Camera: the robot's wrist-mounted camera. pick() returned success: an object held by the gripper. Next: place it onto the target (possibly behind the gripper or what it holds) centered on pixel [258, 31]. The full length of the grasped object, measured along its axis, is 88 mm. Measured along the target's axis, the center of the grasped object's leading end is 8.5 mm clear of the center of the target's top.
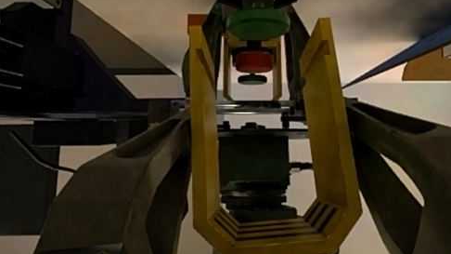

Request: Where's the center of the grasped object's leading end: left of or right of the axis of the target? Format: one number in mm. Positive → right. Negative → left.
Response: -0.2

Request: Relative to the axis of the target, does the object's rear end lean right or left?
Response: right

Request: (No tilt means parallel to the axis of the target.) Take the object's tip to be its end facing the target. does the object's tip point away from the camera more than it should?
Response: yes

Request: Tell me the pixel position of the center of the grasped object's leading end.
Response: [258, 45]

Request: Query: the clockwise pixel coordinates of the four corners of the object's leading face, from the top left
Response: [188, 25], [330, 16], [307, 60], [205, 67]

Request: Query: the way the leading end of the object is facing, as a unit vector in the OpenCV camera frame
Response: [-0.08, -0.96, 0.28]

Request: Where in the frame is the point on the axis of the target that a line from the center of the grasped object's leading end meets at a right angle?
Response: [258, 48]

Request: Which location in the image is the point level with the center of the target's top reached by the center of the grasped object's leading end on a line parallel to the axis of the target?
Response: [257, 29]
